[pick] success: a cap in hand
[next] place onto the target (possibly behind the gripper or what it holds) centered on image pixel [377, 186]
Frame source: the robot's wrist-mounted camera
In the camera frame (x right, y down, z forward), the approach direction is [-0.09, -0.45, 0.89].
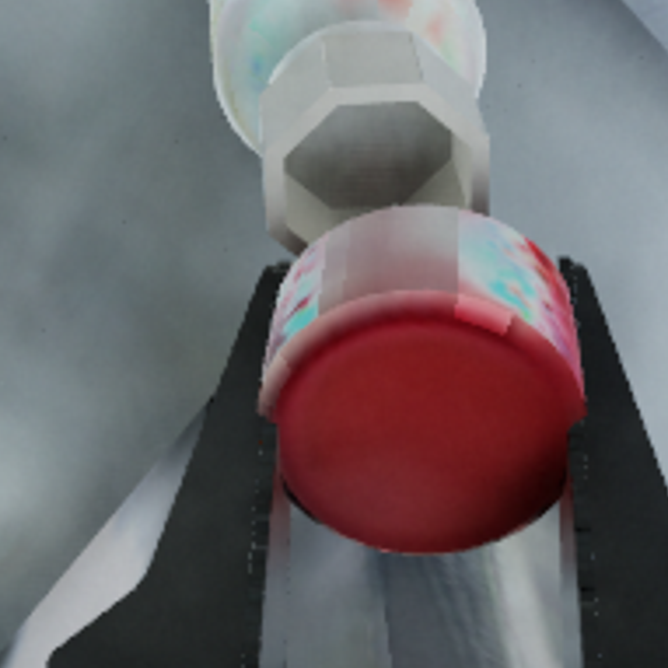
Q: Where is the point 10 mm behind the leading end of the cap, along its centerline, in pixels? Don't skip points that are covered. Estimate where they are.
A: (421, 413)

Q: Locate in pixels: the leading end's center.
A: (424, 332)

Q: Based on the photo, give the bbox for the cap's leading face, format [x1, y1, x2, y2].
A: [273, 201, 578, 454]

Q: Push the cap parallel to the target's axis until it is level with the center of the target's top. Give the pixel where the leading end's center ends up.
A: (417, 300)

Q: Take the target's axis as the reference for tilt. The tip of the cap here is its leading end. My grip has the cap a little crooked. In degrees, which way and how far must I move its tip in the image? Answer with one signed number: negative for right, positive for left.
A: 8°

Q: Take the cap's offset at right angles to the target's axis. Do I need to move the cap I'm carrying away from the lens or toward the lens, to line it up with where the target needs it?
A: I need to move it toward the lens.

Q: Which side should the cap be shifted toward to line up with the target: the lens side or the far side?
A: the lens side

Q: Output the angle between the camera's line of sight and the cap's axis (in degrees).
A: 34

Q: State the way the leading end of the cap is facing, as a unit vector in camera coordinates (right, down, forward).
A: [0.05, -0.49, 0.87]

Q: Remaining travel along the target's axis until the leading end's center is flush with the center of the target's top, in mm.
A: 5 mm
